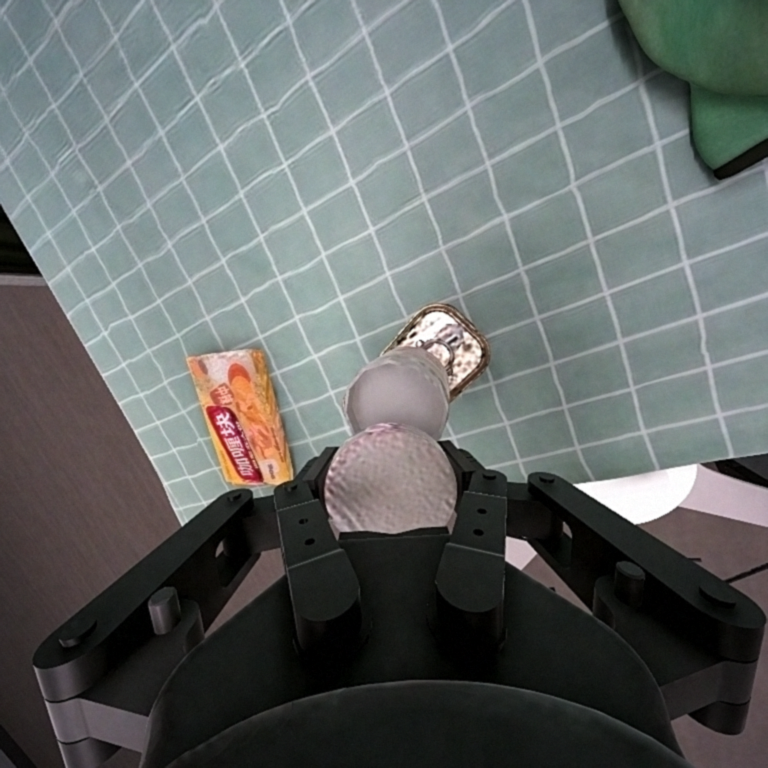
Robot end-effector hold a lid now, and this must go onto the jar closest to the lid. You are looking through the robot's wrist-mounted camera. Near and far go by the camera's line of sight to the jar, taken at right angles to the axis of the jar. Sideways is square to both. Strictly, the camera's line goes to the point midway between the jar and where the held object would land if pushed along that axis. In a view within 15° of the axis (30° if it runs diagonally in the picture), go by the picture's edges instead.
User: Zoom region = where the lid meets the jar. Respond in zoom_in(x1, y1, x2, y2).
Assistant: zoom_in(170, 310, 500, 640)
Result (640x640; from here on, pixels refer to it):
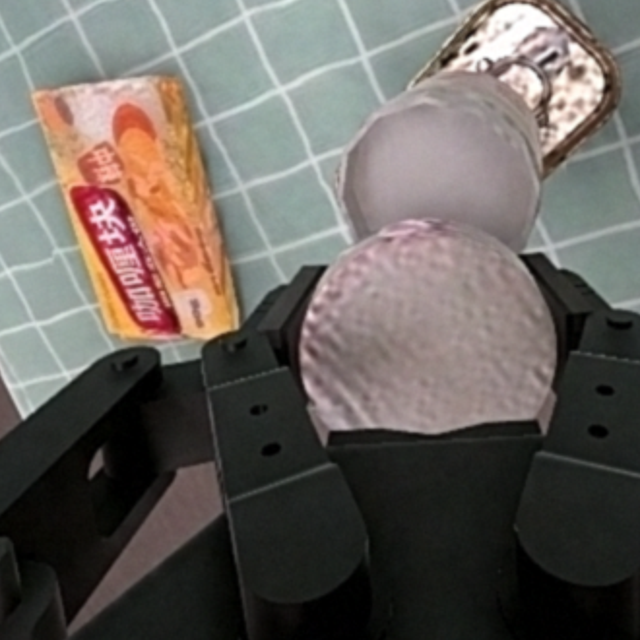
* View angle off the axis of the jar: 25 degrees
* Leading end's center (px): x=426, y=332
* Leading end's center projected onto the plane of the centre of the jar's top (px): x=438, y=302
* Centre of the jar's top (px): x=432, y=198
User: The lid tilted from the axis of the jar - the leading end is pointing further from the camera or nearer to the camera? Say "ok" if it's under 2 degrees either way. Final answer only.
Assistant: Further
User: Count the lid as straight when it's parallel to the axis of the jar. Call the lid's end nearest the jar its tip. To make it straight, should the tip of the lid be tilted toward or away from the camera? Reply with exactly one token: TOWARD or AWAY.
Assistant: TOWARD
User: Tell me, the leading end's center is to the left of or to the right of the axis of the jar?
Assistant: Right
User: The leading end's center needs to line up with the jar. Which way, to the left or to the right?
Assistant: Left
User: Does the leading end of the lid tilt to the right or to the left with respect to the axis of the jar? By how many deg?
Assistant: Left, 11 degrees
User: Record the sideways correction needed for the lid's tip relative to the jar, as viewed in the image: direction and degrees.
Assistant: Right, 11°
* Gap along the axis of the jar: 13.1 mm
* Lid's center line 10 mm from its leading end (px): x=428, y=356
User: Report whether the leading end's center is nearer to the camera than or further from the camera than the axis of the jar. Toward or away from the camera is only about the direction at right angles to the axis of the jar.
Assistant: Further
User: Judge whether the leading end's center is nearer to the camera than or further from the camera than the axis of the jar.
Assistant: Further
